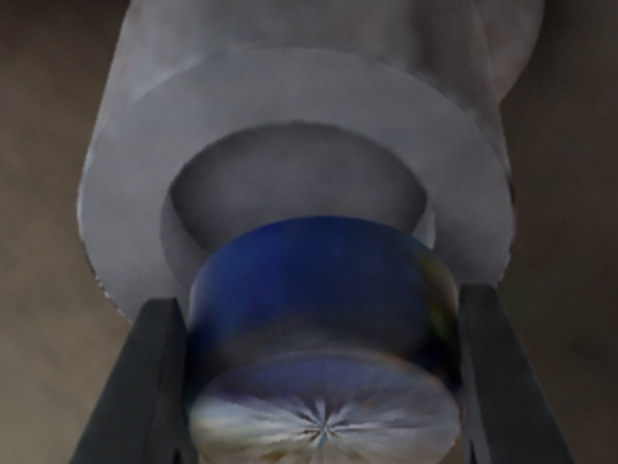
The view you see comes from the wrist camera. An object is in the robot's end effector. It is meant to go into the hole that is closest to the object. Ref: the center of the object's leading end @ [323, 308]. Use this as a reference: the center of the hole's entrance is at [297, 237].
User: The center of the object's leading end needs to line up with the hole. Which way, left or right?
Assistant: Left

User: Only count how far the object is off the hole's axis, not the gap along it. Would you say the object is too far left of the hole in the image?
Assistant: No

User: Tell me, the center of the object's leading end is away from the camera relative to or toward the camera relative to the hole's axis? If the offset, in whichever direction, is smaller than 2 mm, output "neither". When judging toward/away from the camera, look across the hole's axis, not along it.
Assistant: Away

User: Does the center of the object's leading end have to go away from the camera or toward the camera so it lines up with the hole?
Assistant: Toward

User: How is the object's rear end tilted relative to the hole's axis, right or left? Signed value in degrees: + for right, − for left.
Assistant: 1.1

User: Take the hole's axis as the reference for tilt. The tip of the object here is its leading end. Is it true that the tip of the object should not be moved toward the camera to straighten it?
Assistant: Yes

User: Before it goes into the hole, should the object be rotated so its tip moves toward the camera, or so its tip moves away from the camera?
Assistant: It should be rotated so its tip moves away from the camera.

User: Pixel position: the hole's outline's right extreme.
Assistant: [435, 240]

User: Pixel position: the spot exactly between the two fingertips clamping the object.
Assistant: [321, 315]

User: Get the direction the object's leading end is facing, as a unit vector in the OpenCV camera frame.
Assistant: [-0.02, -0.76, 0.65]

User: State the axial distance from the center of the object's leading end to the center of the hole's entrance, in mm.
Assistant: 6 mm

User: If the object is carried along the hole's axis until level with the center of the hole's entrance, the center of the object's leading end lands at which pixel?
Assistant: [324, 272]
